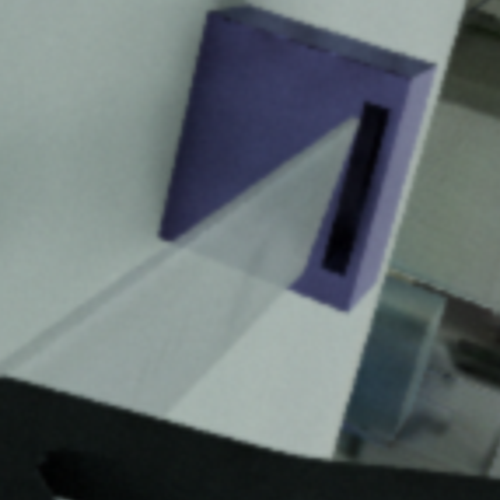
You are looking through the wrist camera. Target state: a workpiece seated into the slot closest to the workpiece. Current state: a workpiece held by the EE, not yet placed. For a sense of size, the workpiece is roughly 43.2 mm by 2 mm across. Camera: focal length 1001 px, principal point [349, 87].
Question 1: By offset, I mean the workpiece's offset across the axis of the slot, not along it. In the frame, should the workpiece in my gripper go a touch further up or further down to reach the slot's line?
down
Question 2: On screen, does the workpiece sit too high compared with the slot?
Yes
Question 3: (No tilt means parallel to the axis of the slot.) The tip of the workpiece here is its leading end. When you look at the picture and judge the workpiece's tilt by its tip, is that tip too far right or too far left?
The tip is too far left.
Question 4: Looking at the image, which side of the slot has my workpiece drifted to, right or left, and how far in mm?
Left, 1.5 mm
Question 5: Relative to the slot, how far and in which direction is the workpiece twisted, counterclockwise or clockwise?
It's twisted 5.6° clockwise.
